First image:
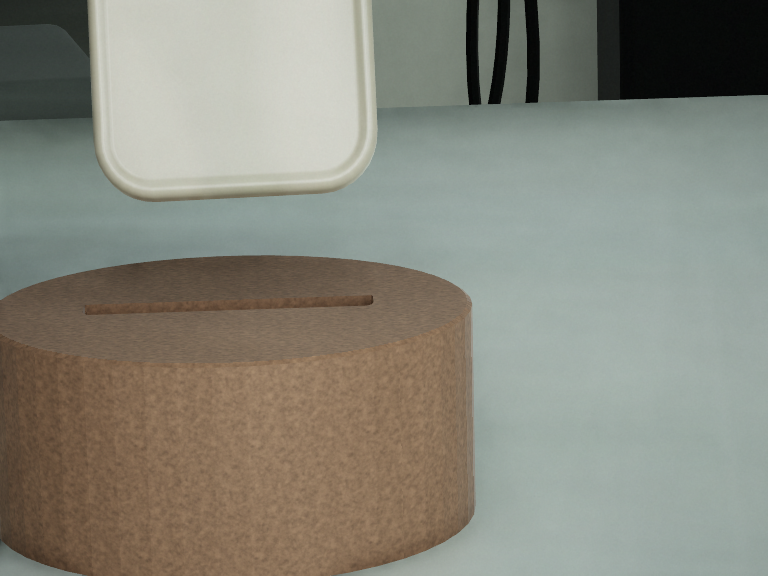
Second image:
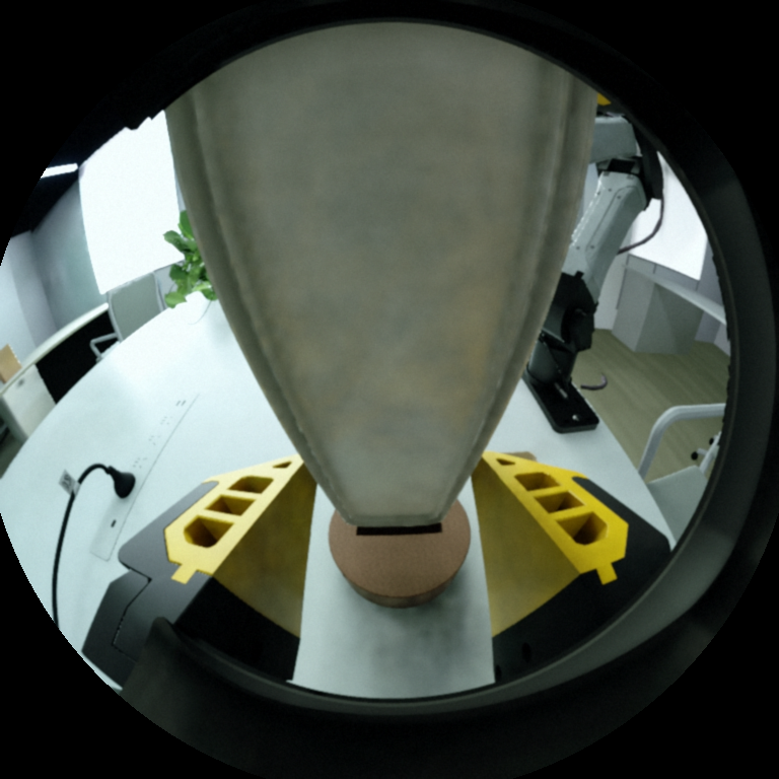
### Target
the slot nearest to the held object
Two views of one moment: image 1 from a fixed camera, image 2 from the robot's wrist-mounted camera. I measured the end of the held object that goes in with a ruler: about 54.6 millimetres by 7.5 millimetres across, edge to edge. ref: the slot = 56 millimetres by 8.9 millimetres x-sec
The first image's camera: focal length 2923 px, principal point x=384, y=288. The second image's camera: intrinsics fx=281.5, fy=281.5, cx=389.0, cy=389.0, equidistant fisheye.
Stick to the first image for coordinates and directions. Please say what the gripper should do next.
Swing the held object's top 14° toward the camera, pivoting on its lower end. Shift the held object 2.5 mm left and 3.9 mm toward the camera. Then slide it straight in.
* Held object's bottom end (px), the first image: x=237, y=197
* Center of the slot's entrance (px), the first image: x=228, y=305
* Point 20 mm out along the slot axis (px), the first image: x=224, y=203
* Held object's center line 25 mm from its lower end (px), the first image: x=232, y=67
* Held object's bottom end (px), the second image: x=394, y=520
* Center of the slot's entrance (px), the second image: x=399, y=529
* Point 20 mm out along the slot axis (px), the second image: x=398, y=515
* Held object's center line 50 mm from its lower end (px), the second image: x=394, y=494
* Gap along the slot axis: 20.2 mm
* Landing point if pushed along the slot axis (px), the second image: x=395, y=534
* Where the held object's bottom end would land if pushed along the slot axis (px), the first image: x=241, y=300
